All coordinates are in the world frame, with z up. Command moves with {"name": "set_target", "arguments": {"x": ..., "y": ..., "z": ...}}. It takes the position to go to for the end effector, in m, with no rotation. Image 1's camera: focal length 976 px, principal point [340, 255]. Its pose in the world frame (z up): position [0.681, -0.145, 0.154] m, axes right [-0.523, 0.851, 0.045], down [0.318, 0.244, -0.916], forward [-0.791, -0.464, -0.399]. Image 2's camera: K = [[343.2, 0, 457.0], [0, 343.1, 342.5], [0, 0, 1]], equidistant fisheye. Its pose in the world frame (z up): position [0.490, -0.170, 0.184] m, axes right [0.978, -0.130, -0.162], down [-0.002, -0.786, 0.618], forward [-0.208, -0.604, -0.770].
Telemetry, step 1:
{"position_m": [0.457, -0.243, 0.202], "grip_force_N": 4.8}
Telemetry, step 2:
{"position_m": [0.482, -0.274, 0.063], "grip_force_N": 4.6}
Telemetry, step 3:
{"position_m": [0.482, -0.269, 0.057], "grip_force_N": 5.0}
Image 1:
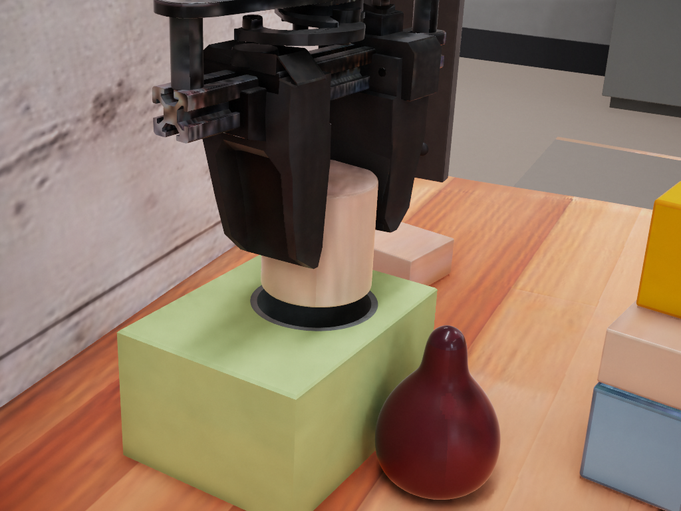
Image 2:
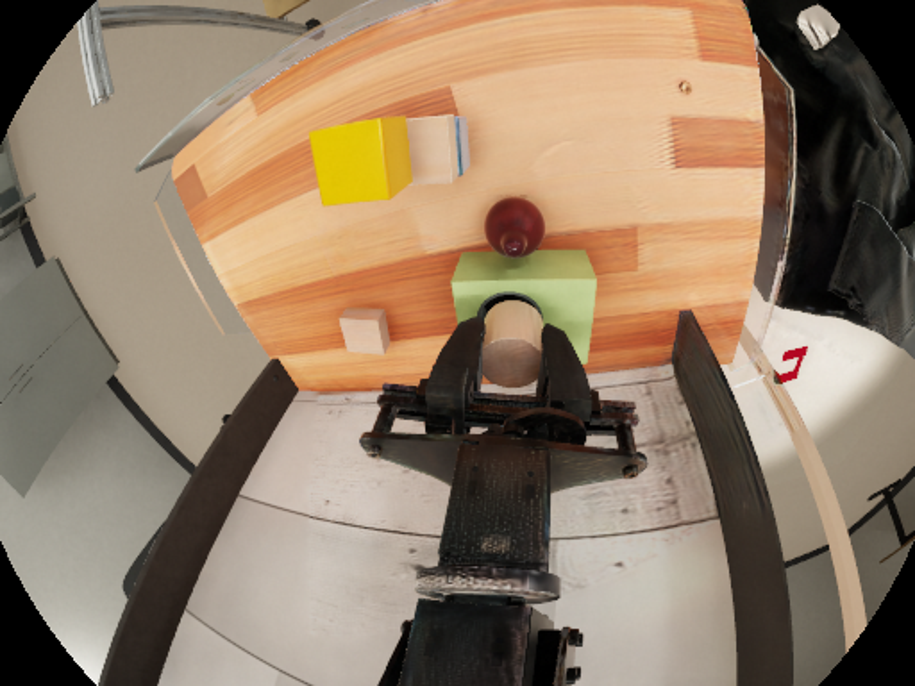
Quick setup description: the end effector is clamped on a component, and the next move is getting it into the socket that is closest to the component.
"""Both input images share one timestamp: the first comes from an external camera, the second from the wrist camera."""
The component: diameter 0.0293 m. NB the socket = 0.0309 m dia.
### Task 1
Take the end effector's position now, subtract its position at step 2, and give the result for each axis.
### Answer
[0.000, 0.005, -0.006]
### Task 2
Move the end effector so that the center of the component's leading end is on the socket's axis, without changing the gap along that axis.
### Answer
{"name": "set_target", "arguments": {"x": 0.480, "y": -0.271, "z": 0.057}}
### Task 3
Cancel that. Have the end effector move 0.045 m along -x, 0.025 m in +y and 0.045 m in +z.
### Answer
{"name": "set_target", "arguments": {"x": 0.437, "y": -0.244, "z": 0.102}}
